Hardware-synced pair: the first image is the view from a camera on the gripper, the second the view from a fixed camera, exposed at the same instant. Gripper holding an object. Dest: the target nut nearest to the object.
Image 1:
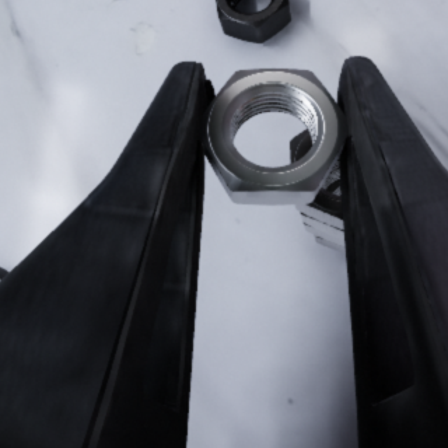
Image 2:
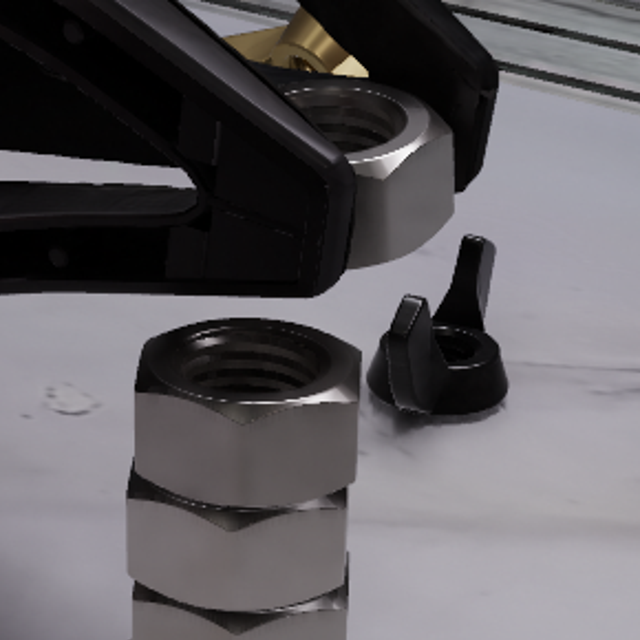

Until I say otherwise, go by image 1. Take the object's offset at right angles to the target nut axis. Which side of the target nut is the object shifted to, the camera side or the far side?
The far side, 1.8 mm.

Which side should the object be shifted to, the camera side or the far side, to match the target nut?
The camera side, 1.8 mm.

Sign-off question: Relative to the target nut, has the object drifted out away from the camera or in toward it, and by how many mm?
Out away from the camera, 1.8 mm

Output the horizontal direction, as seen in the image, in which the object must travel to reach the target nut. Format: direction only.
right

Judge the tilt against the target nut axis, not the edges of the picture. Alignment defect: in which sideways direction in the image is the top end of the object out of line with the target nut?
Right

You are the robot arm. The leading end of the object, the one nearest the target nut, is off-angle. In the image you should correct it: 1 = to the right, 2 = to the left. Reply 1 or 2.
1

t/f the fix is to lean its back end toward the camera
false
